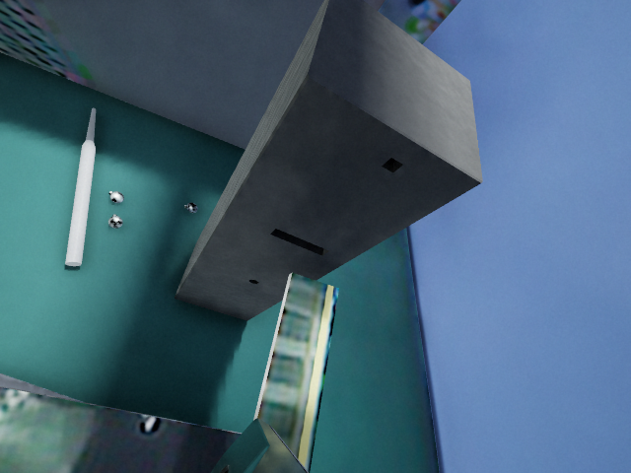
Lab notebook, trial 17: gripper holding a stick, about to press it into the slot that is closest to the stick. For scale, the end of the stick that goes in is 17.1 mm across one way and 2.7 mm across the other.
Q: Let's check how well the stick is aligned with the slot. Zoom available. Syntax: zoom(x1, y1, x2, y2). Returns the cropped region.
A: zoom(100, 113, 460, 473)
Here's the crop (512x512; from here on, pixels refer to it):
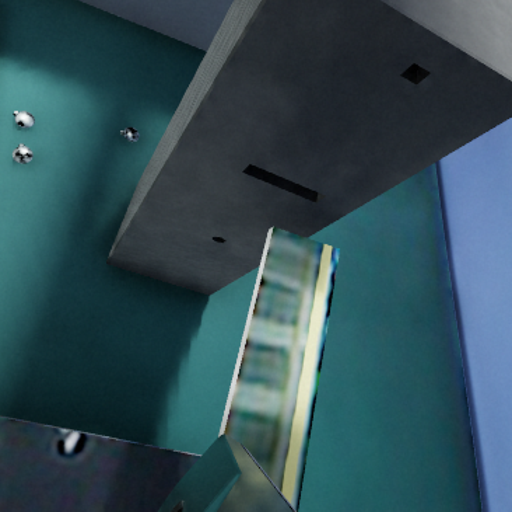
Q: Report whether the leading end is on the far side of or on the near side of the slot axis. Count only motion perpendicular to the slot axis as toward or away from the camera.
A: Far side
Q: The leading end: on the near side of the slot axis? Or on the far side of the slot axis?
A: Far side
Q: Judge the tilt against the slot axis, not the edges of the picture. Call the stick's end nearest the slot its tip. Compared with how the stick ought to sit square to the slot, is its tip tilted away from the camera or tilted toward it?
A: Toward it
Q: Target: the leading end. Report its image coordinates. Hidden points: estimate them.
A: (305, 239)
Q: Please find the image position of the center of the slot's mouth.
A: (284, 184)
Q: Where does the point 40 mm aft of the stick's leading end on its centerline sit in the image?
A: (266, 437)
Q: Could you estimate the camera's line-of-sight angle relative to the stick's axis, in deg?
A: 70°
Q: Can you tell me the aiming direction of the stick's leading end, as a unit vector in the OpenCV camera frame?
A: [0.18, -0.87, 0.47]
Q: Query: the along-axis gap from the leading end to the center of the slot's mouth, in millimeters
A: 8.3 mm
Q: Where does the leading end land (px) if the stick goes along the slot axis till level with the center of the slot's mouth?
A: (310, 207)
